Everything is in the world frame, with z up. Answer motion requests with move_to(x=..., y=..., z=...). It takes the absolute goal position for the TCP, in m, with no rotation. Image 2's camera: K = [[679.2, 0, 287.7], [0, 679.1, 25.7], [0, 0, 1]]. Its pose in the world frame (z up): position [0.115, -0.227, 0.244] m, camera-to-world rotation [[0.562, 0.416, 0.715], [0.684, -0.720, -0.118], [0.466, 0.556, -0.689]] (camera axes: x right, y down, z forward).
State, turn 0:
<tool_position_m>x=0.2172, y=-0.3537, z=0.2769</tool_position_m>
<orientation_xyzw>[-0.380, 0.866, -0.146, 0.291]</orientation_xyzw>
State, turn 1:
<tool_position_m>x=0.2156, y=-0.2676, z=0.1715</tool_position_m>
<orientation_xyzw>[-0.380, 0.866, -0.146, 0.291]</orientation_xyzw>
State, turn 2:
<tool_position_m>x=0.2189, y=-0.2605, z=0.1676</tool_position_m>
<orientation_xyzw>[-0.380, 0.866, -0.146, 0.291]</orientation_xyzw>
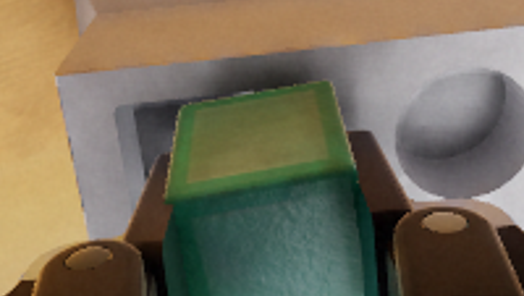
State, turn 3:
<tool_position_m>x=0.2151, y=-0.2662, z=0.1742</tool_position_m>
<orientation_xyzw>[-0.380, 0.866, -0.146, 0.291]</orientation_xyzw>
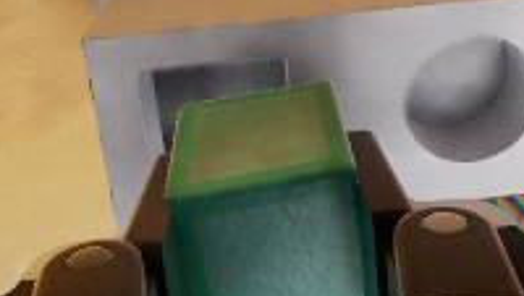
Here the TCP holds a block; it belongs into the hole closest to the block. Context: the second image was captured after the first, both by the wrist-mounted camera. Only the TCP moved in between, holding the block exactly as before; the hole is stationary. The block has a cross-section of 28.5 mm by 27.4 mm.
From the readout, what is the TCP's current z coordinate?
0.1742
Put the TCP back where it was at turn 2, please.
move_to(x=0.2189, y=-0.2605, z=0.1676)
